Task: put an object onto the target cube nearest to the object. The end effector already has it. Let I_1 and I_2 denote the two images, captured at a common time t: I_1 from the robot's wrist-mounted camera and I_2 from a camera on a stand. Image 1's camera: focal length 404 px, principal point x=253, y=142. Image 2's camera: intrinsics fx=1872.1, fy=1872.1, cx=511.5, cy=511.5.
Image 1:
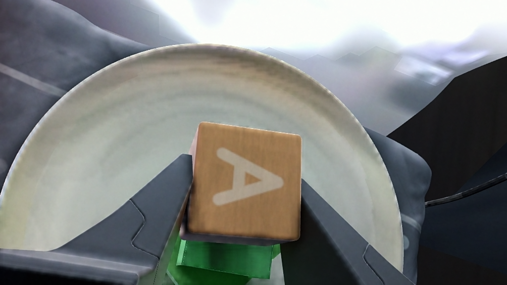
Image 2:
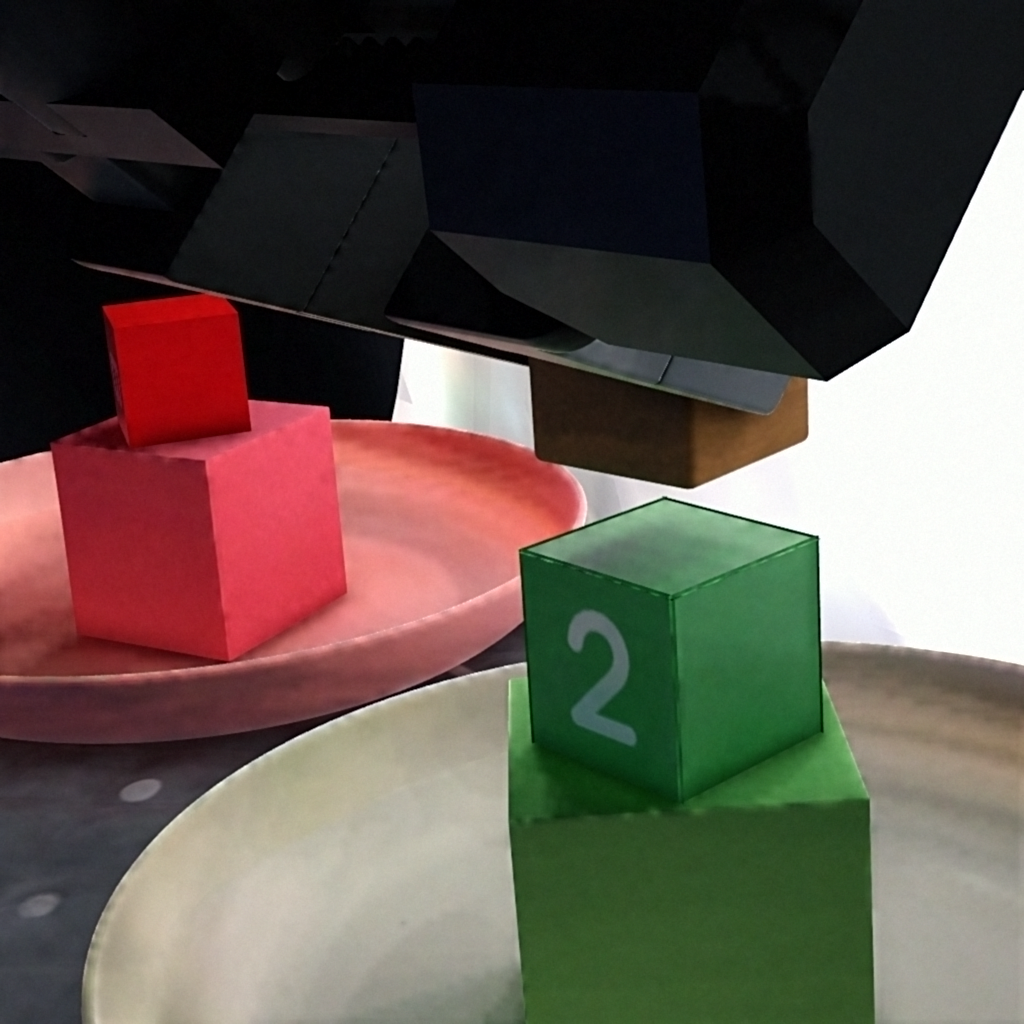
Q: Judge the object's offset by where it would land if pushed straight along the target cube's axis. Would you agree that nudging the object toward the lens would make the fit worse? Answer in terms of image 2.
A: No
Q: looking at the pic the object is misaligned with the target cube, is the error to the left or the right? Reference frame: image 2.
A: to the right
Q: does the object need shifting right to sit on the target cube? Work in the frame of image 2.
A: no
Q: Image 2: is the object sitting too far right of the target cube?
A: yes
